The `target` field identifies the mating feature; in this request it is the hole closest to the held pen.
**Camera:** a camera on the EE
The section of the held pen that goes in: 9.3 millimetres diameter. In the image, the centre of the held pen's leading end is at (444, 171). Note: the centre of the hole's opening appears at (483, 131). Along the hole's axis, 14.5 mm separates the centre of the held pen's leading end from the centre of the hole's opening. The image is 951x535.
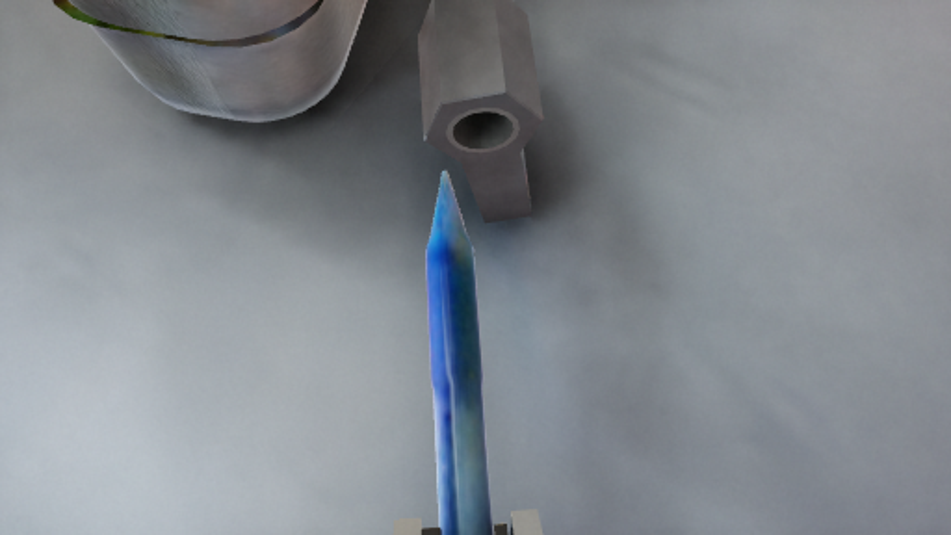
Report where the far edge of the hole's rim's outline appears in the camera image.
(483, 149)
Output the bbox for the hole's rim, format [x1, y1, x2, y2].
[452, 111, 513, 149]
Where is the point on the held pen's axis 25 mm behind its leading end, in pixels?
(452, 282)
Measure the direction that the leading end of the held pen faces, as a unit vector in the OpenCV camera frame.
[-0.08, -0.91, 0.41]
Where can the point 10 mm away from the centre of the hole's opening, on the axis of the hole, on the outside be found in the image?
(486, 168)
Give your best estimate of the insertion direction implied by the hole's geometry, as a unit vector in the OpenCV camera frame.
[-0.08, -0.90, 0.42]
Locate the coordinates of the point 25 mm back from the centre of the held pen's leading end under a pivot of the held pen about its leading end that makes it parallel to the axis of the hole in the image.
(452, 282)
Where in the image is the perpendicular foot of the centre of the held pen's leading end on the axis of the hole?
(488, 185)
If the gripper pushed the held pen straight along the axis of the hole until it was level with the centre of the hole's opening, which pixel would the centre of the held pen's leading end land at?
(440, 115)
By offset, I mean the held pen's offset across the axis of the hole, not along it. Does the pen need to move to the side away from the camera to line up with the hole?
Yes
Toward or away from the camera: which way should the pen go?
Away from the camera
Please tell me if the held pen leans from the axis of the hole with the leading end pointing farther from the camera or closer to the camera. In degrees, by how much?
0.4° closer
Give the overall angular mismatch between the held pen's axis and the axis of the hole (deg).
0.5
